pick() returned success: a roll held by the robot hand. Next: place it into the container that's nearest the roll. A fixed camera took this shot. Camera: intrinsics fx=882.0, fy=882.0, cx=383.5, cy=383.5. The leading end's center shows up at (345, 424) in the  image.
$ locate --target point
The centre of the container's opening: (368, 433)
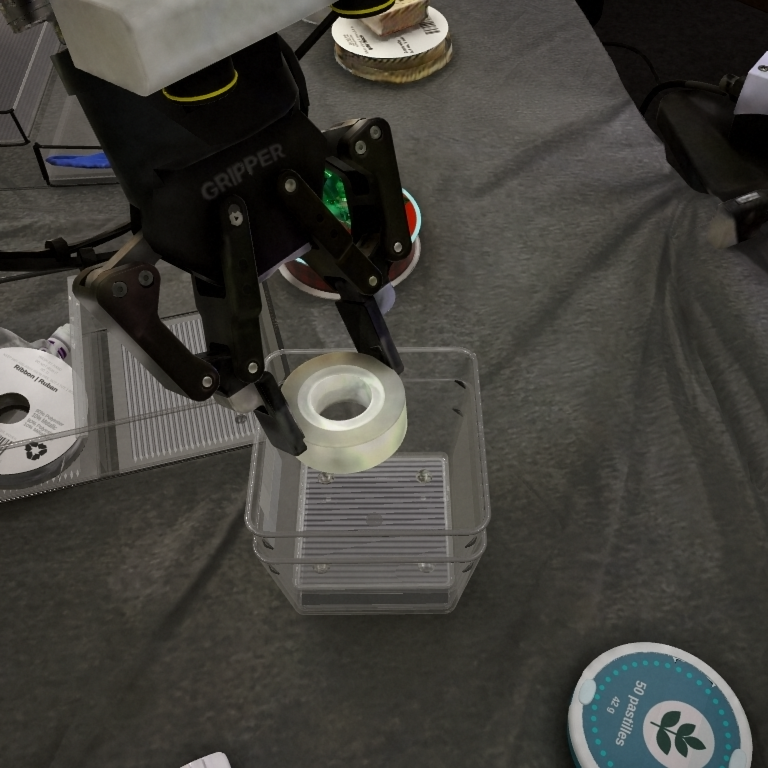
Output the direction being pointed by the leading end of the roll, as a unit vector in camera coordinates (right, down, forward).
[0.06, 0.67, 0.74]
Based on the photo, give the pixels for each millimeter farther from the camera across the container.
1.9
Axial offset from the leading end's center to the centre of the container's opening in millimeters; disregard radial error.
2.1 mm
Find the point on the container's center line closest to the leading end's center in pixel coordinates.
(368, 430)
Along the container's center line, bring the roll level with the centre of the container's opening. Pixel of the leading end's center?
(346, 427)
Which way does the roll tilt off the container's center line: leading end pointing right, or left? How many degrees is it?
2° right
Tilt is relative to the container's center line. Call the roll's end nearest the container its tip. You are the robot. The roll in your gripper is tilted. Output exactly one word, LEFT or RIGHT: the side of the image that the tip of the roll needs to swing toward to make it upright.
LEFT
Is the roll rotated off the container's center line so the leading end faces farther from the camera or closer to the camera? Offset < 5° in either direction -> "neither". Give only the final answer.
neither
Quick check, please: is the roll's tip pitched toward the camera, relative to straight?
Yes
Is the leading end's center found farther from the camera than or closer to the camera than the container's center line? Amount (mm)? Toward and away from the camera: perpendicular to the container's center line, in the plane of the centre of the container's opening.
4.3 mm farther
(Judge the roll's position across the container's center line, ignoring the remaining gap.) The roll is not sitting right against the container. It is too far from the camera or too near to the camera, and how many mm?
Too far from the camera, by 4.3 mm.
